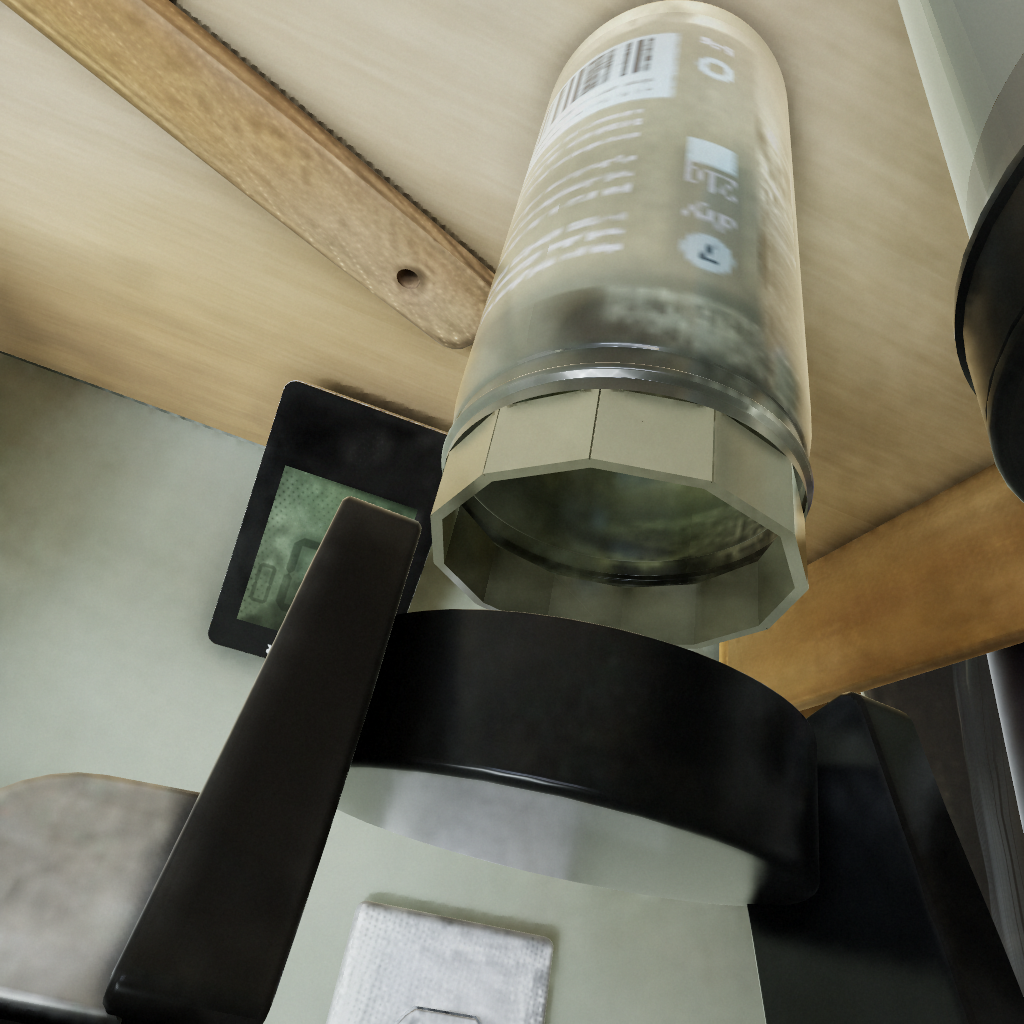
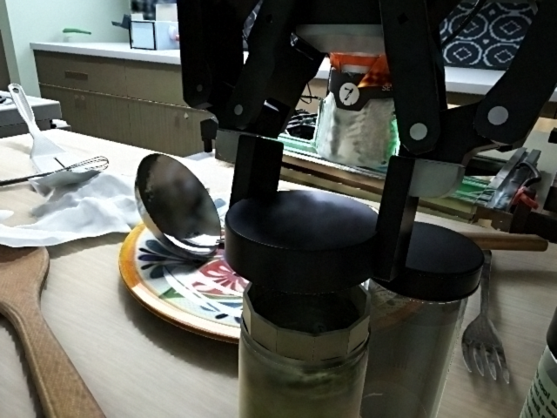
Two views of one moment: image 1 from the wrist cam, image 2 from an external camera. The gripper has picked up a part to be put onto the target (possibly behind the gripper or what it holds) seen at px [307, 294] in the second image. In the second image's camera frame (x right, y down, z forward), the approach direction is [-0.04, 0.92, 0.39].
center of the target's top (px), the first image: x=607, y=575
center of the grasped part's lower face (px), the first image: x=562, y=716
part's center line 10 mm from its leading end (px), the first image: x=546, y=812
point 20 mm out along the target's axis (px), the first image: x=587, y=741
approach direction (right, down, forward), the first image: [0.18, -0.82, 0.53]
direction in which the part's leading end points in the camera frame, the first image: [0.21, -0.81, 0.55]
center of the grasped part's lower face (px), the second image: x=301, y=251
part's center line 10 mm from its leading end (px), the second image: x=303, y=224
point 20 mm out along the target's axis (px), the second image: x=311, y=243
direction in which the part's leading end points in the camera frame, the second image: [-0.02, 0.93, 0.37]
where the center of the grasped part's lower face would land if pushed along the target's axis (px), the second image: x=298, y=295
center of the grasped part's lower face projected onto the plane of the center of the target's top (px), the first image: x=582, y=577

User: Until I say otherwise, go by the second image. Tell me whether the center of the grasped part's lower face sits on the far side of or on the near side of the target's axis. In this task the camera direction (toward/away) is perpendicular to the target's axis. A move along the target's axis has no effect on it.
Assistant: near side

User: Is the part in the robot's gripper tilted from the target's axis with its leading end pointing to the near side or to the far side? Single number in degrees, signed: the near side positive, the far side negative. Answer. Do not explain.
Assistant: 1.2

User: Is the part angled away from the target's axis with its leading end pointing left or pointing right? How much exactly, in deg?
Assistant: right, 1.3°

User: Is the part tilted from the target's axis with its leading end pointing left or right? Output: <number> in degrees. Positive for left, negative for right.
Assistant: -1.3

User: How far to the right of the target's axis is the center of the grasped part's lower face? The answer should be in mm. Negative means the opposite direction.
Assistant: -3

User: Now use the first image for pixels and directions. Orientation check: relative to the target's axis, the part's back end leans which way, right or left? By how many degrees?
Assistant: left, 1.4°

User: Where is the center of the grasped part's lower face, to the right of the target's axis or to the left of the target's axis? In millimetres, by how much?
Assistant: left, 3 mm

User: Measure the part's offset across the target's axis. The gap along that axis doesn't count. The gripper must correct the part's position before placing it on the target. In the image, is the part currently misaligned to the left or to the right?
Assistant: To the left
